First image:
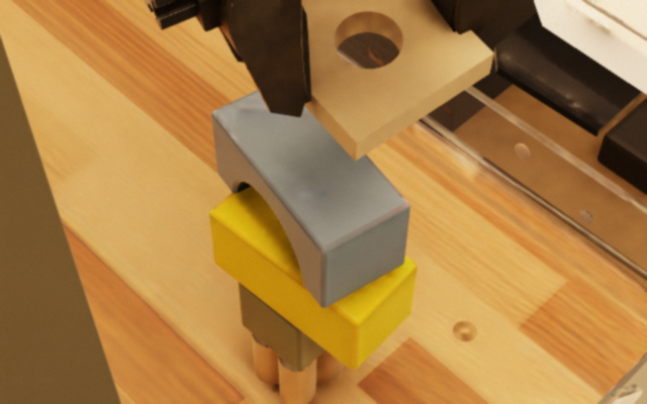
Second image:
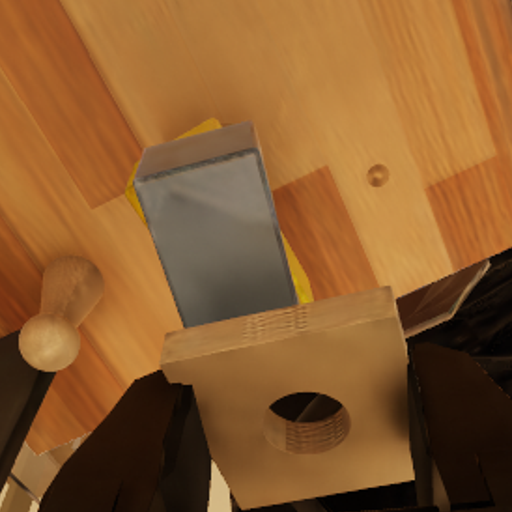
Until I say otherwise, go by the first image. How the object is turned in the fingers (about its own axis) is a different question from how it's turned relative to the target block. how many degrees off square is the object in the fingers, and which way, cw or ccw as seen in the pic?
10° ccw

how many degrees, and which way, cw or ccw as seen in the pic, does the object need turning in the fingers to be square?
10° cw

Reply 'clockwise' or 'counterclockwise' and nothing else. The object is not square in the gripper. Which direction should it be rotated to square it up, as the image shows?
clockwise

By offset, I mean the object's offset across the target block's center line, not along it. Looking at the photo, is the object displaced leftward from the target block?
No

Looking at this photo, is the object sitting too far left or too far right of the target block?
It's sitting too far right.

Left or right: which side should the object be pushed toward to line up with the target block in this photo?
left

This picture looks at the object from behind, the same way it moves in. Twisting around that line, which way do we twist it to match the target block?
Clockwise.

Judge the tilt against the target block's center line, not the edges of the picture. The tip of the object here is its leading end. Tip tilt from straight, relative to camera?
11° away from the camera.
